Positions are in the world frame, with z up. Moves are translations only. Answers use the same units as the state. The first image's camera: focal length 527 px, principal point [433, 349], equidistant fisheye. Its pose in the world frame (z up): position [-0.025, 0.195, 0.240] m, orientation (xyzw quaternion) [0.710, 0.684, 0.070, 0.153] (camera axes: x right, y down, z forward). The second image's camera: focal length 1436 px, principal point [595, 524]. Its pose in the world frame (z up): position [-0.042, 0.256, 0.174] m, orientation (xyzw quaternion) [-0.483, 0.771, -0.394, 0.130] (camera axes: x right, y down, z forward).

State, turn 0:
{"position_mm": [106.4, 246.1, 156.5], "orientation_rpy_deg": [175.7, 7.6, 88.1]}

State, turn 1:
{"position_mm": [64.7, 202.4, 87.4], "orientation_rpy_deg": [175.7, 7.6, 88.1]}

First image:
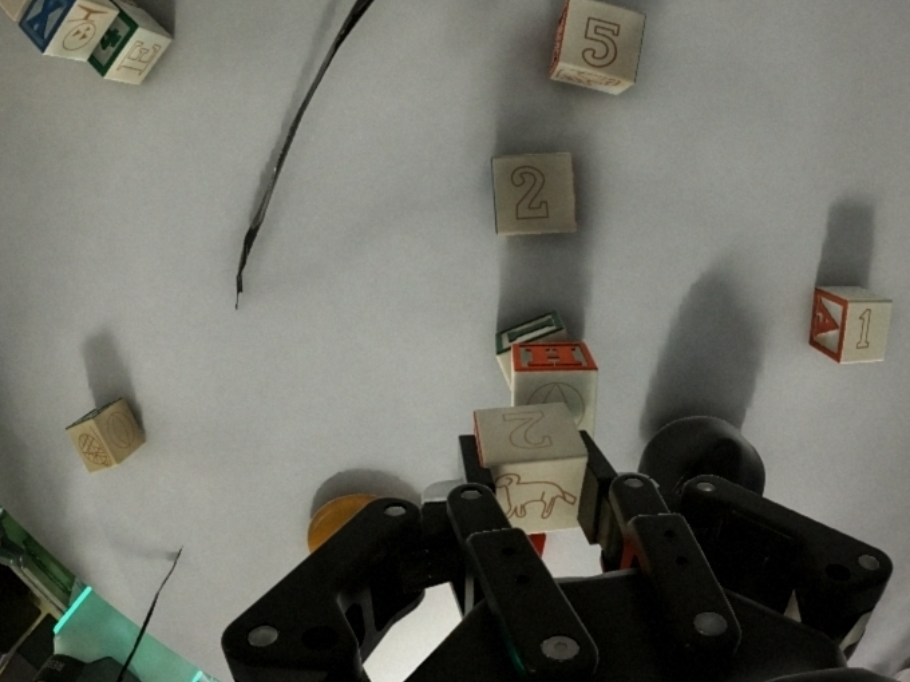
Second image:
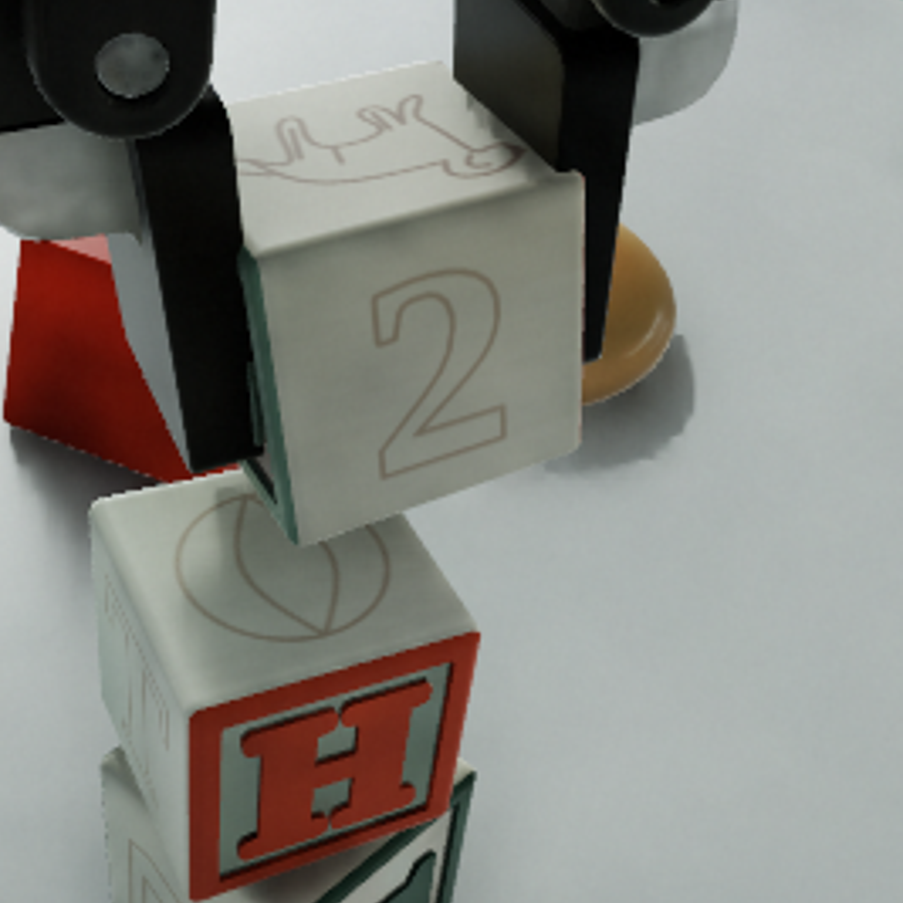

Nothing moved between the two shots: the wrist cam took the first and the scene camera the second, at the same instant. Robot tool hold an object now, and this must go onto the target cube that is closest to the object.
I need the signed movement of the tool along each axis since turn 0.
[-41.7, -43.7, -69.1]
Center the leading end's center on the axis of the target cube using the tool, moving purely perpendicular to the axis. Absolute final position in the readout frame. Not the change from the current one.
[57.4, 215.4, 87.4]
